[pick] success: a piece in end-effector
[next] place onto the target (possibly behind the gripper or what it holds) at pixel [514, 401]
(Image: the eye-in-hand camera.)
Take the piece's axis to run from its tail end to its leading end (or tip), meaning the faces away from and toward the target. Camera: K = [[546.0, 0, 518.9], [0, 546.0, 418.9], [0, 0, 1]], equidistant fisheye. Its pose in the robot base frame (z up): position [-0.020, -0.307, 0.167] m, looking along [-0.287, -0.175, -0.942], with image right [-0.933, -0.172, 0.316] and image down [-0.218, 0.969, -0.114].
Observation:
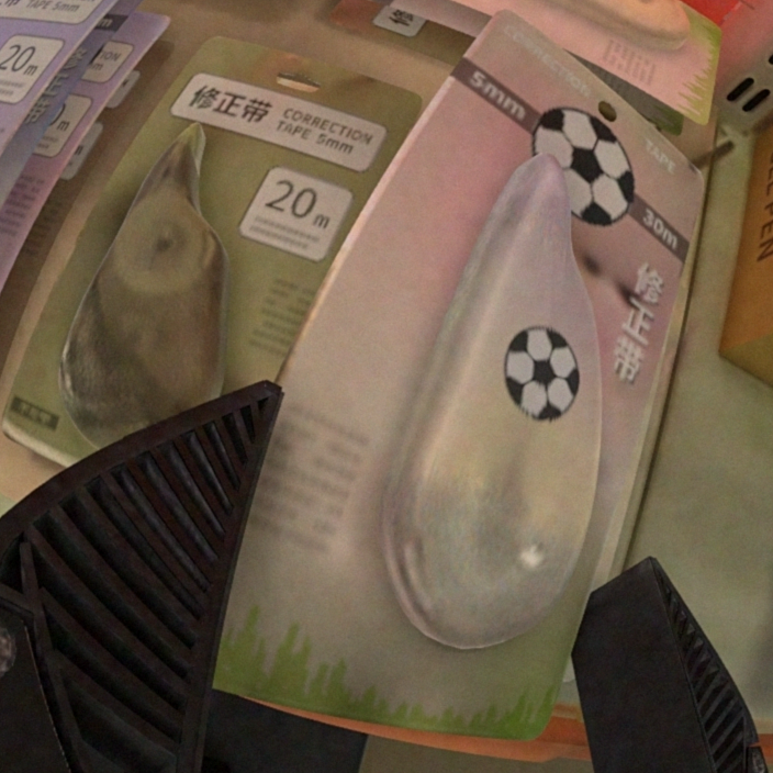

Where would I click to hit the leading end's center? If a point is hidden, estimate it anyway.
(518, 334)

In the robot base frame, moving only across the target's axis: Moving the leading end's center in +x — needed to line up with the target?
no

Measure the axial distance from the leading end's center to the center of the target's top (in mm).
50 mm

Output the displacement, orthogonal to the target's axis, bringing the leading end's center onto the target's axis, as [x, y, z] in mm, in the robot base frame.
[-16.1, 3.1, 0.0]

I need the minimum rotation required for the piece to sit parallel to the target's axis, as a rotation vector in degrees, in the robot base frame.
[0, 17, 0]

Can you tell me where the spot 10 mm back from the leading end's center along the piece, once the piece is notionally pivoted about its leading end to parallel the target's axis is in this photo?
(535, 320)

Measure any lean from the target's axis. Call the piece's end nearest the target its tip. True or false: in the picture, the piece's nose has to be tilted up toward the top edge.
False

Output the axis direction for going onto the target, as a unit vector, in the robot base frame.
[0.00, 0.00, -1.00]

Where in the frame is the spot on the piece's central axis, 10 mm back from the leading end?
(548, 325)

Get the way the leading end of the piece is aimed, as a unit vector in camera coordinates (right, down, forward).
[-0.58, 0.05, 0.81]

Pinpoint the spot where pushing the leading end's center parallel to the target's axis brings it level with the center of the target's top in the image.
(464, 378)

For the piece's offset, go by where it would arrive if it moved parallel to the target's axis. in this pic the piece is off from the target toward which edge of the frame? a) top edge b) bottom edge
a

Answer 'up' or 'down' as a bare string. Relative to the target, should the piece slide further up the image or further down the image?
down
